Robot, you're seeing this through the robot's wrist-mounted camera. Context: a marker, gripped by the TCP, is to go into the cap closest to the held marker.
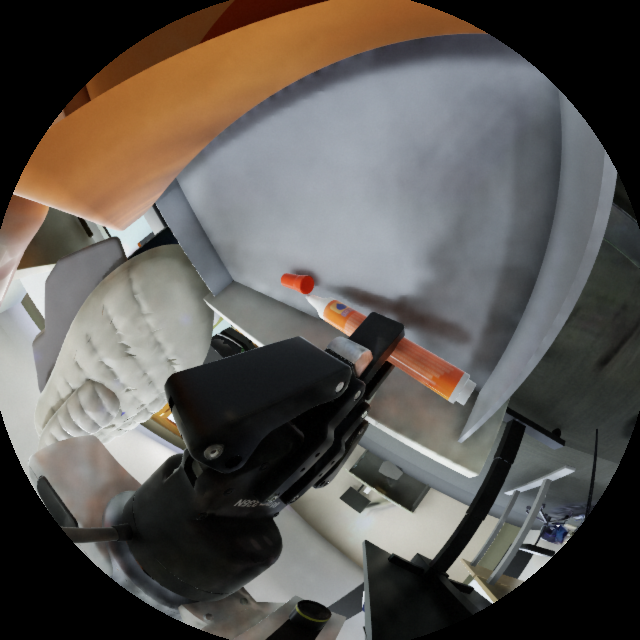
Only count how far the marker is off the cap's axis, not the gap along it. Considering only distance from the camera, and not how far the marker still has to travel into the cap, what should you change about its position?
Move it closer to the camera
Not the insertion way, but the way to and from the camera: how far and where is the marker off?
2 mm too far from the camera
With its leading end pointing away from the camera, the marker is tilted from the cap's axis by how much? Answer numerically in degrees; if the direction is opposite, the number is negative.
1
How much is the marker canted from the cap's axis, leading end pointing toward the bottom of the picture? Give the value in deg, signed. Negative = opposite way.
-9
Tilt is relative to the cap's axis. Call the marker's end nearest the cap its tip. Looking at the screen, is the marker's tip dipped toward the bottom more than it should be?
No
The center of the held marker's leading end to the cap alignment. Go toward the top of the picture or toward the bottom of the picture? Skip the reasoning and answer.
up
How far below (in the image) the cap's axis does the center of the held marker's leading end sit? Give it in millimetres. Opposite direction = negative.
8
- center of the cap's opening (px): x=307, y=285
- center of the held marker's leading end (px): x=306, y=296
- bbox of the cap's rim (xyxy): [300, 276, 313, 293]
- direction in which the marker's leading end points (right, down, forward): [-0.63, -0.42, 0.65]
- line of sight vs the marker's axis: 43°
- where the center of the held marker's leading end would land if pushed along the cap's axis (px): x=306, y=295
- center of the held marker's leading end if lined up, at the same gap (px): x=308, y=285
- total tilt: 9°
